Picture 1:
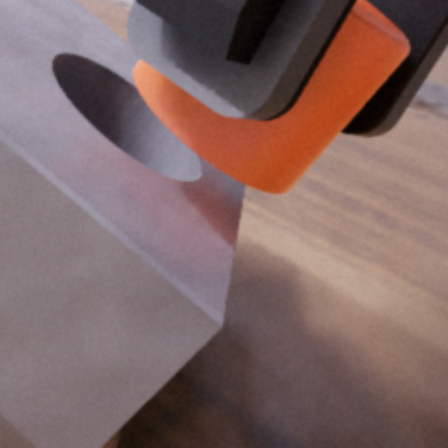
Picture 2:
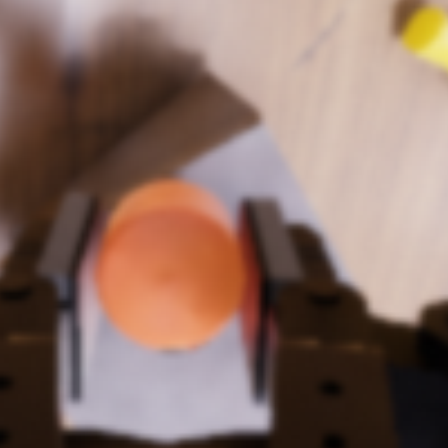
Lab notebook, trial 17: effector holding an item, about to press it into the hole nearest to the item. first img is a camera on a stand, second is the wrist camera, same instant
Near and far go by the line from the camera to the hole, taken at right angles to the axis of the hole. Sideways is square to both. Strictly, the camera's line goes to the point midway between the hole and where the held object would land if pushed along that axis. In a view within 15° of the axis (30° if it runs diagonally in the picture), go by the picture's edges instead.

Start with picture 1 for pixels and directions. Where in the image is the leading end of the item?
(211, 124)
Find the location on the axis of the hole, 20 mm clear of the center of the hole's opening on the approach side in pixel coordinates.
(212, 12)
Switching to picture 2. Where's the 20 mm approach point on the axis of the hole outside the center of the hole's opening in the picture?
(164, 319)
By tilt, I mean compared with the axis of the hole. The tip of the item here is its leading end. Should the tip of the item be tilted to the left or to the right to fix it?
The tip should be tilted to the right.
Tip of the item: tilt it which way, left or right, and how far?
3.3° to the right
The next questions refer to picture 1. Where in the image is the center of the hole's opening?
(128, 114)
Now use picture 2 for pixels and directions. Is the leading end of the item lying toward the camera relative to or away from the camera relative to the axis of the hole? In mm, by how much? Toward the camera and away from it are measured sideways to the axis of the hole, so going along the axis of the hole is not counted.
toward, 12 mm
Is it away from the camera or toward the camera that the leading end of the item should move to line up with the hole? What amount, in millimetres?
away, 12 mm
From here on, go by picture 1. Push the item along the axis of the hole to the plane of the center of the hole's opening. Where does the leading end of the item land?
(172, 168)
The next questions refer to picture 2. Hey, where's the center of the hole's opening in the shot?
(170, 289)
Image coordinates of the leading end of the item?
(171, 246)
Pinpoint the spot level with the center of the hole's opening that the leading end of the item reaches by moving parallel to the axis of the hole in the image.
(173, 236)
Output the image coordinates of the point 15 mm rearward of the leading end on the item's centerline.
(170, 265)
